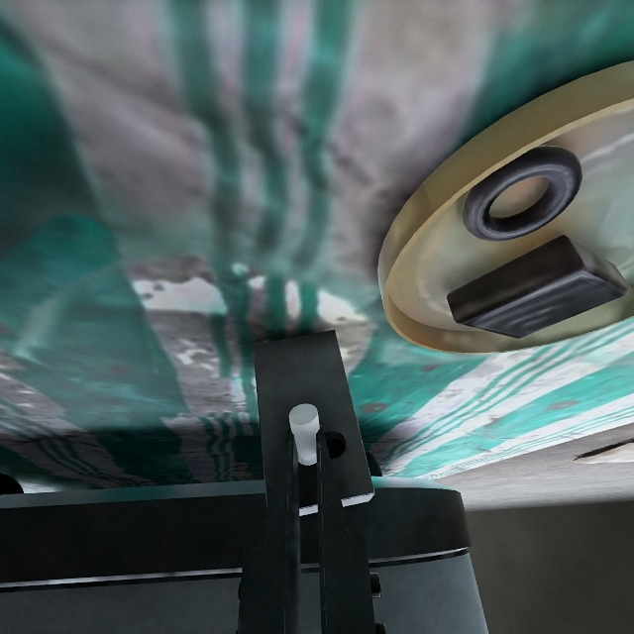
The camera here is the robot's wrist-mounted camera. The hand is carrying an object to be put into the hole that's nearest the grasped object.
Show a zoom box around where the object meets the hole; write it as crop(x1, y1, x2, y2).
crop(250, 410, 360, 520)
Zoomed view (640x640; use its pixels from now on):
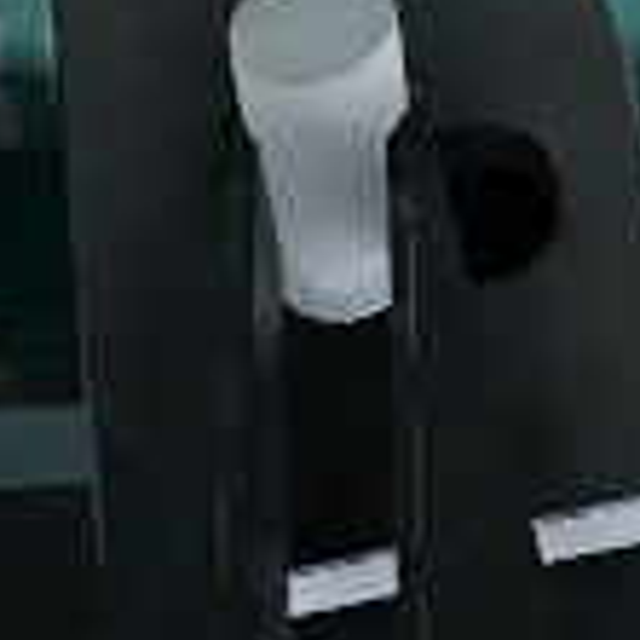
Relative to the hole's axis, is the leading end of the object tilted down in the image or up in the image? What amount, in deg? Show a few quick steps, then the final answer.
Leading end at (350,260)
20 mm back along its center line: (297,44)
If it were straight, that would be at (317,189)
The difference has a component of 153.4 px up in the image
At about 18.63 px/mm, that's 153.4 / 18.63 = 8.2 mm
Its rear end leans asin(8.2 / 20) = 24° that way, so its leading end points down in the image
Answer: down, 24°
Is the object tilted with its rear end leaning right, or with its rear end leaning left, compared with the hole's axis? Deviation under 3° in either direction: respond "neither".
left
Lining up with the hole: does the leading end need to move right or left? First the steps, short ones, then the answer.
Leading end at (350,260), hole at (473,199)
Gap along the axis ≈ 5.5 mm
Pushed straight in, it lands at (357,276)
Its miss has a component of 116.3 px left
Scale that way ≈ 15.39 px/mm
Offset = 116.3 / 15.39 = 7.6 mm
Answer: right
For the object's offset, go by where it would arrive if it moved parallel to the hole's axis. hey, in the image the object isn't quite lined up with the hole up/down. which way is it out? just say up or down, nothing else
down
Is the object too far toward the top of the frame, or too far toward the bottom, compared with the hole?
Too far toward the bottom
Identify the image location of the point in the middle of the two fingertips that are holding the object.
(328,80)
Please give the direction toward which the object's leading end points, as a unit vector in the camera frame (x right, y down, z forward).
[0.14, 0.83, 0.54]
